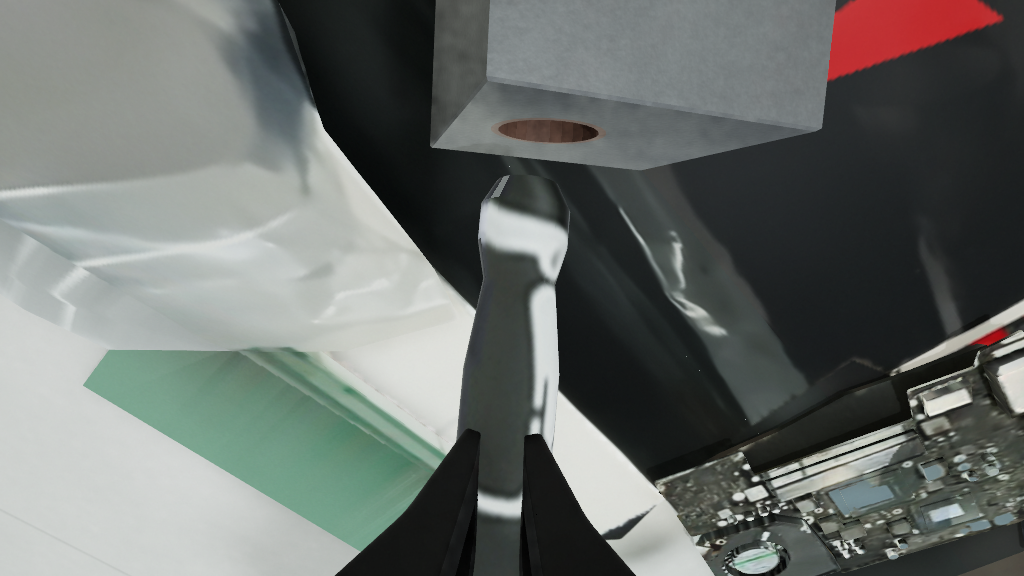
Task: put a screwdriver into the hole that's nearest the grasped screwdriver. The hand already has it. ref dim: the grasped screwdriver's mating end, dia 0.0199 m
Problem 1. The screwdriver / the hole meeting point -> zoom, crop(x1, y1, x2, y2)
crop(270, 0, 750, 480)
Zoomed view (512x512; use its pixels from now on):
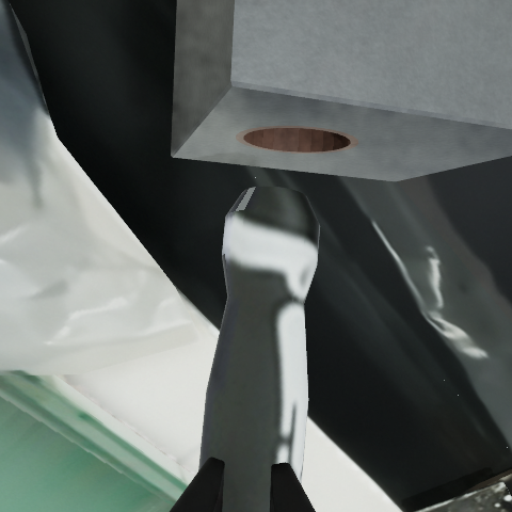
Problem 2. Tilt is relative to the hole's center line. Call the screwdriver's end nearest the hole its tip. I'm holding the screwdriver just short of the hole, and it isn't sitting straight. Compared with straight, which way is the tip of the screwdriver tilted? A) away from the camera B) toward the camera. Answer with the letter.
A
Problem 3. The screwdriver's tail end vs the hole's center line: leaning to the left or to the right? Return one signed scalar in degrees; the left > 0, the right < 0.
1
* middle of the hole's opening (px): (296, 141)
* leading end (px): (274, 196)
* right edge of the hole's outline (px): (350, 143)
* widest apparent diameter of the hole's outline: 107 px
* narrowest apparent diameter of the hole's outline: 24 px
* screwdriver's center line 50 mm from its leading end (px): (253, 436)
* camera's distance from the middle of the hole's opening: 11.6 cm
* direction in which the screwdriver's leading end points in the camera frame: [0.09, -0.99, 0.09]
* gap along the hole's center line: 11.7 mm
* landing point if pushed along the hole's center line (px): (278, 140)
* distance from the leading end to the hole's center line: 3.9 mm
